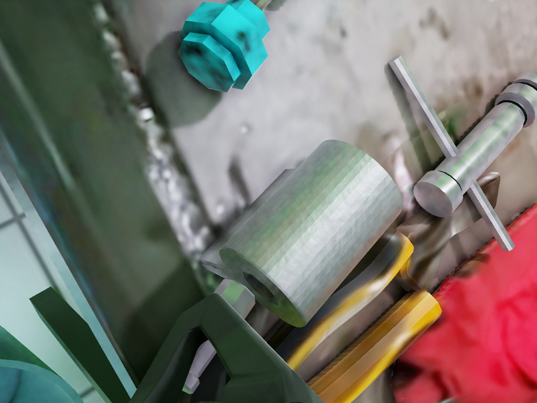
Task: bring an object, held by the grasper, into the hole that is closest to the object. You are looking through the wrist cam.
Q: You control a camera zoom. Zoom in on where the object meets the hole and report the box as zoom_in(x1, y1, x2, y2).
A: zoom_in(150, 230, 300, 380)
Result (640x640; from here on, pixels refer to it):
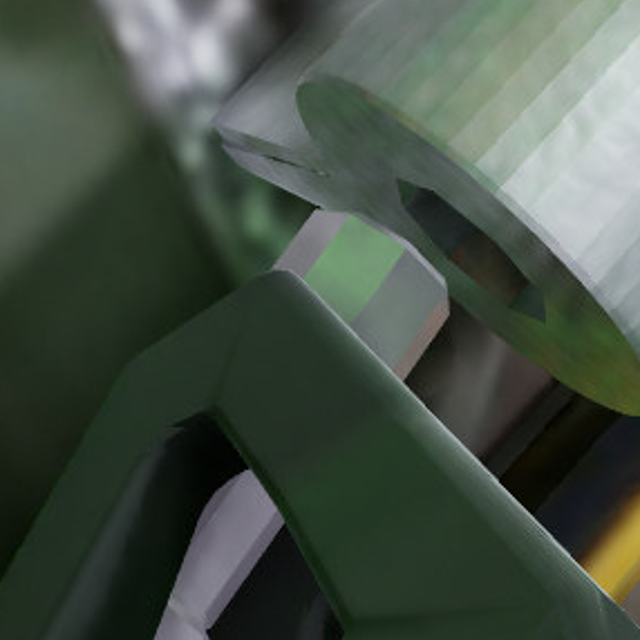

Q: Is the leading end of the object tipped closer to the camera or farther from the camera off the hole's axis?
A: Farther

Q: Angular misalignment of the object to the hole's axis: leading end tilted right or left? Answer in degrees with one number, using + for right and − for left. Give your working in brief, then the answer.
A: Leading end at (387, 255)
20 mm back along its center line: (224, 482)
If it were straight, that would be at (195, 464)
The difference has a component of 34.0 px right
At about 14.45 px/mm, that's 34.0 / 14.45 = 2.4 mm
Its rear end leans asin(2.4 / 20) = 7° that way, so its leading end points left
Answer: -7

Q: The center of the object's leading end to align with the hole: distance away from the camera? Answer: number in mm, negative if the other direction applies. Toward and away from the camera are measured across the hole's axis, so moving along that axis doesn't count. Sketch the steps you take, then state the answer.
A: Leading end at (387, 255), hole at (471, 250)
Gap along the axis ≈ 3.4 mm
Pushed straight in, it lands at (419, 220)
Its miss has a component of 12.9 px farther from the camera
Scale that way ≈ 2.96 px/mm
Offset = 12.9 / 2.96 = 4.4 mm
Answer: -4.4
